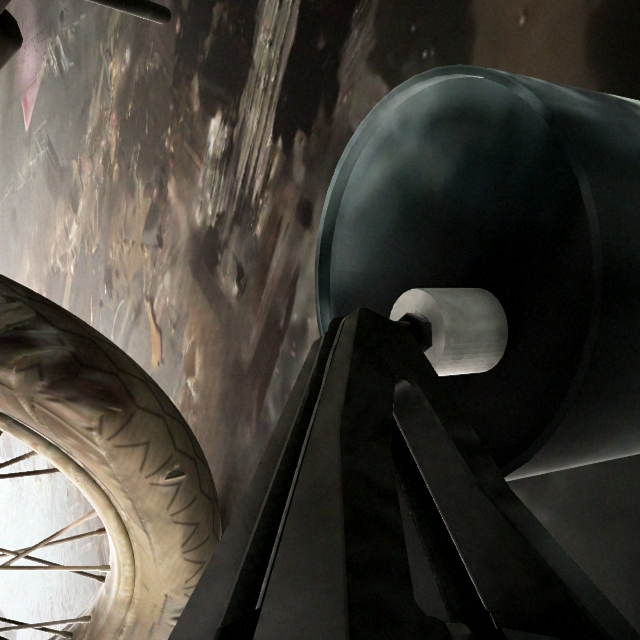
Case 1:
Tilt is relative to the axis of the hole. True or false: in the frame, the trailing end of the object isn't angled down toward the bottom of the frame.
True
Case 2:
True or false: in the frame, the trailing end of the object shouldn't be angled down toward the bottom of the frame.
False
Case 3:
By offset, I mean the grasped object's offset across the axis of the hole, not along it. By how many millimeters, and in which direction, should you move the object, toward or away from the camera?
2.8 mm away from the camera
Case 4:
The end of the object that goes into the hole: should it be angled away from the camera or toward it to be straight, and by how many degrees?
Toward the camera, 12°
